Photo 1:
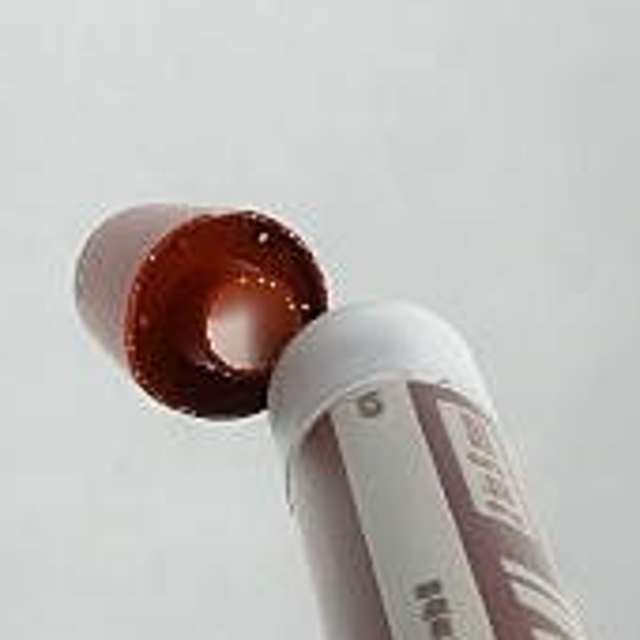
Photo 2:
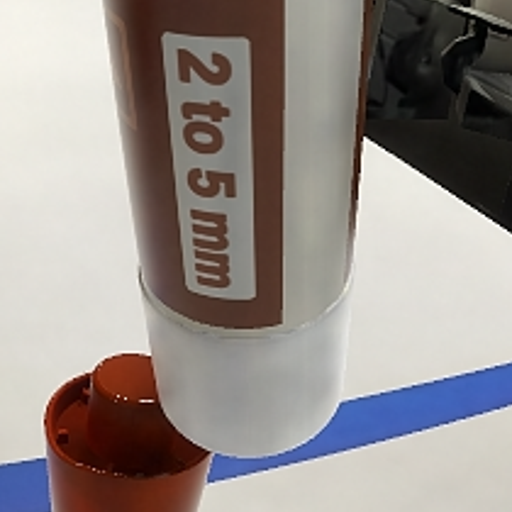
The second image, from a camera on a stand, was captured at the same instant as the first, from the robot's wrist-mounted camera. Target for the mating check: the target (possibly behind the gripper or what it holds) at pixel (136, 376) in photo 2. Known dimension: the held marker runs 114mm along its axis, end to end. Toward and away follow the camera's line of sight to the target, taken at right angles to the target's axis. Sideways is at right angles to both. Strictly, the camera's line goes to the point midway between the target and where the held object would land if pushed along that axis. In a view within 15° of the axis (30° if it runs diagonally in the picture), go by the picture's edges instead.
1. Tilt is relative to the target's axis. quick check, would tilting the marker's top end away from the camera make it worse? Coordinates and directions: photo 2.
no

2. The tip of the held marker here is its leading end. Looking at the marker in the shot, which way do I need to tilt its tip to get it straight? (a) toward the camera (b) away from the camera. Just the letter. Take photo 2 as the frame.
a

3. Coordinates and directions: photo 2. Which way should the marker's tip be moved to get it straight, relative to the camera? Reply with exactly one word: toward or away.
toward

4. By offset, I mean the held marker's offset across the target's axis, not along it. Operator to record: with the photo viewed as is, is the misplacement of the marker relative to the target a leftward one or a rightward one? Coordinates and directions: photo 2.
Rightward

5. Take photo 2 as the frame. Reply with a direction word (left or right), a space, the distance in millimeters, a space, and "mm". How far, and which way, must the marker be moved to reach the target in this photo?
left 11 mm

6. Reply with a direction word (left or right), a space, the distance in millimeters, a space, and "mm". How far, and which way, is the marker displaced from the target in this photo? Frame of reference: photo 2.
right 11 mm

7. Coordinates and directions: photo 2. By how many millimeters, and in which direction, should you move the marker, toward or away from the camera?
3 mm away from the camera

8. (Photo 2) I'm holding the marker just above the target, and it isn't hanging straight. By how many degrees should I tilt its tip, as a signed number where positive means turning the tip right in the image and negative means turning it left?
-9°
